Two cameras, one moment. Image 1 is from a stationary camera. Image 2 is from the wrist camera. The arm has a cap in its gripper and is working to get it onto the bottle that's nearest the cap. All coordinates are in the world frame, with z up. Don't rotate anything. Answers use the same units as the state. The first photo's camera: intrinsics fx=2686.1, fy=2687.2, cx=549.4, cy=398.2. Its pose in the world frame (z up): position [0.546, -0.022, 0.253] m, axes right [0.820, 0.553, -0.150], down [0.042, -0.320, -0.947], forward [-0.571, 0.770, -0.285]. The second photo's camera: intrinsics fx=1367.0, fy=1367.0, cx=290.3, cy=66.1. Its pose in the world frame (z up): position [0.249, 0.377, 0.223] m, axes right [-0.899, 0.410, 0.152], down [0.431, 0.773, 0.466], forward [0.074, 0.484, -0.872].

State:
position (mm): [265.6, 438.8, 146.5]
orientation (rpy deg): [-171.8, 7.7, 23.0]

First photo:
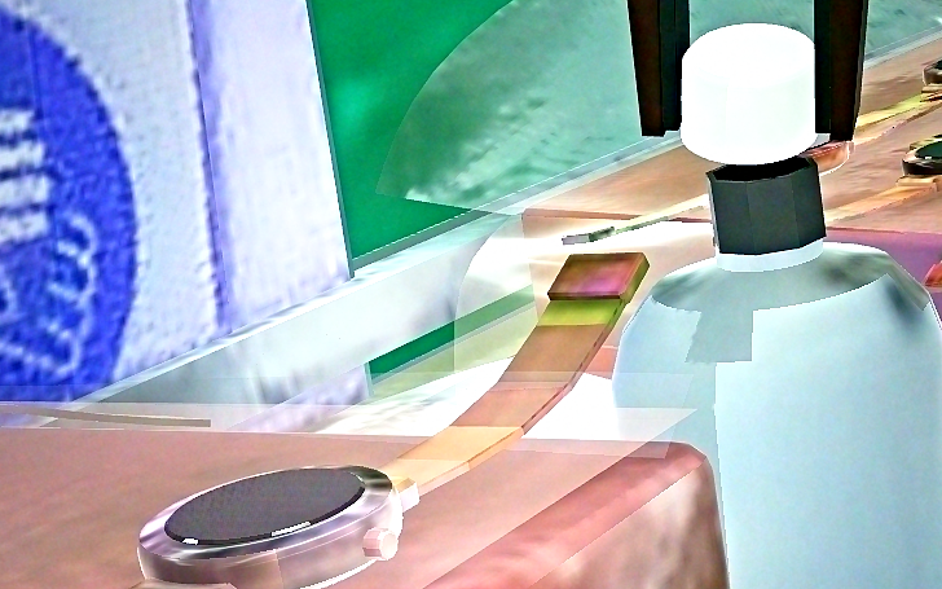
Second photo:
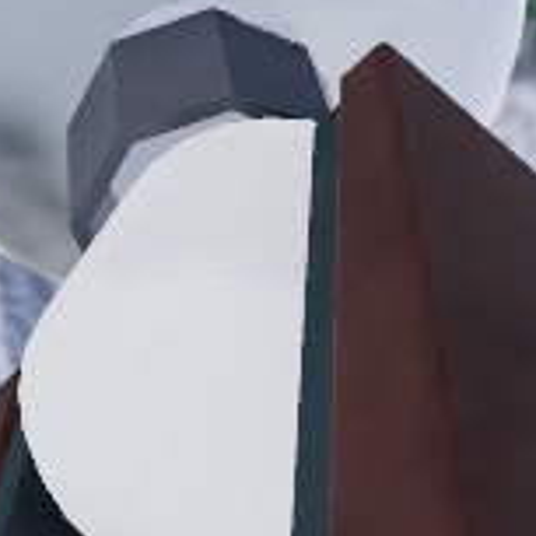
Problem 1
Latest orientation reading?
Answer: [-171.8, 7.7, 23.0]
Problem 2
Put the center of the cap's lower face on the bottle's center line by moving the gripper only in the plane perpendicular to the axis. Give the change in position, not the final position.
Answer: [3.3, -3.0, 0.0]
